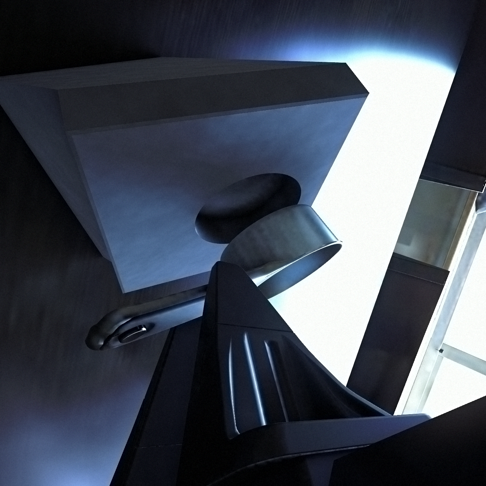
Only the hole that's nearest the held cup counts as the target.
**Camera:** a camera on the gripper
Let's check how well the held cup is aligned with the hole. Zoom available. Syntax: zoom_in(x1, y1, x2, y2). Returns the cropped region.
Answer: zoom_in(100, 140, 340, 380)
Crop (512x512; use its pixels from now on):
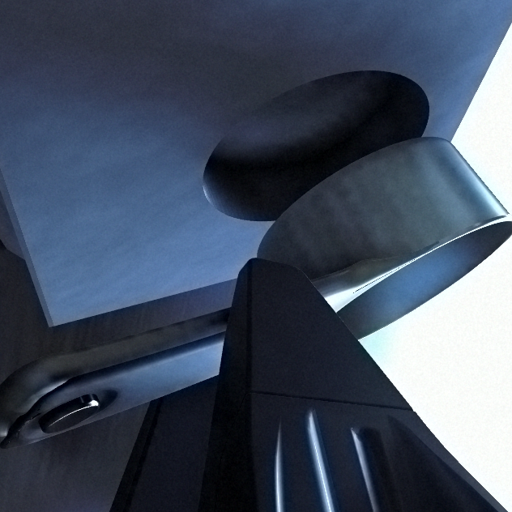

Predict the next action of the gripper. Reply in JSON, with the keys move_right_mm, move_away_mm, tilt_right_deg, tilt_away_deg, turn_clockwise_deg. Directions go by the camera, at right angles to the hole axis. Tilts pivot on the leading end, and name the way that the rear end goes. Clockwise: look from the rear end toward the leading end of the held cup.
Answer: {"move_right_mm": -2.7, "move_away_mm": -7.5, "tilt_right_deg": -7, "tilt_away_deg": -8, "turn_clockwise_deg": 0}
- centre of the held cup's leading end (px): (353, 203)
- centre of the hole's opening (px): (318, 154)
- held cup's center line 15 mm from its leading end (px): (385, 254)
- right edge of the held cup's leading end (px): (449, 145)
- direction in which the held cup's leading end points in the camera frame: [-0.48, -0.82, 0.31]
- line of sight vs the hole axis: 60°
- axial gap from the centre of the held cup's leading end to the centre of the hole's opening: 0.0121 m
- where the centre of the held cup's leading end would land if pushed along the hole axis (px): (335, 163)
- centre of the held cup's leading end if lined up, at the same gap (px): (337, 195)
